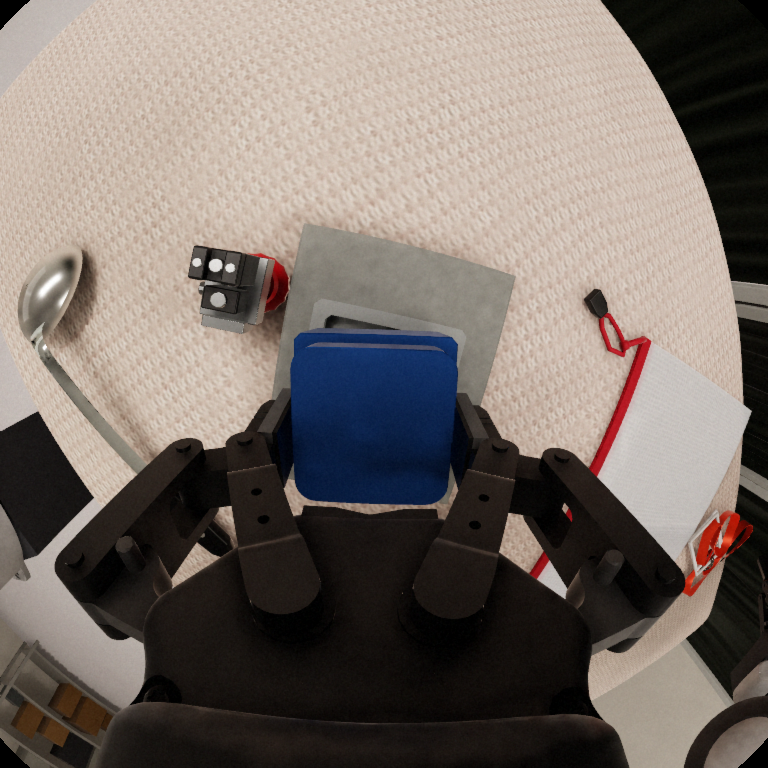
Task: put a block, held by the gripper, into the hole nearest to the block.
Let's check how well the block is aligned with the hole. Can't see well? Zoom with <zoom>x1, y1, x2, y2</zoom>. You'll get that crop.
<zoom>240, 250, 510, 520</zoom>
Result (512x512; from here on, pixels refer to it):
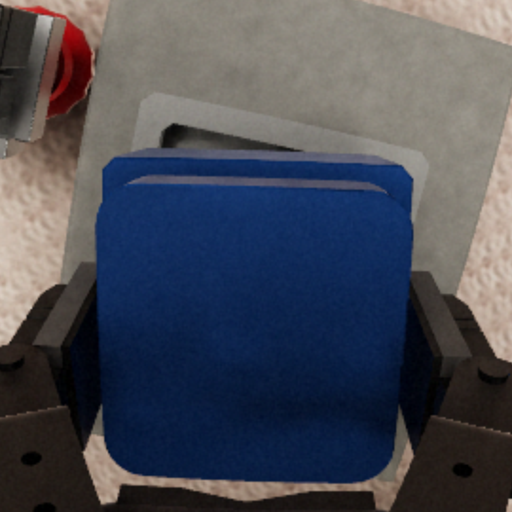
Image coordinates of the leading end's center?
(257, 275)
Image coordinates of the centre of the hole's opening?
(257, 267)
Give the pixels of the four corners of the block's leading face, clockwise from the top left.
(138, 147), (383, 155), (367, 392), (140, 385)
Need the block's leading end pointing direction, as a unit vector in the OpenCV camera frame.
[0.00, -0.20, 0.98]
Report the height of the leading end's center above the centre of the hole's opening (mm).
7.3 mm
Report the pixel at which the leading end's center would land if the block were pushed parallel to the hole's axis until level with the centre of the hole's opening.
(255, 266)
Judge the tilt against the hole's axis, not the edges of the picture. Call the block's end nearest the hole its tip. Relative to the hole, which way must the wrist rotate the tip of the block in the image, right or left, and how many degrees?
Left, 3.2 degrees
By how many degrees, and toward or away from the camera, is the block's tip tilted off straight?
4.8 degrees, away from the camera.
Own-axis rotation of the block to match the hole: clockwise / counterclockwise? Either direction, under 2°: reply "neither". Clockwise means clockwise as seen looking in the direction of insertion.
clockwise
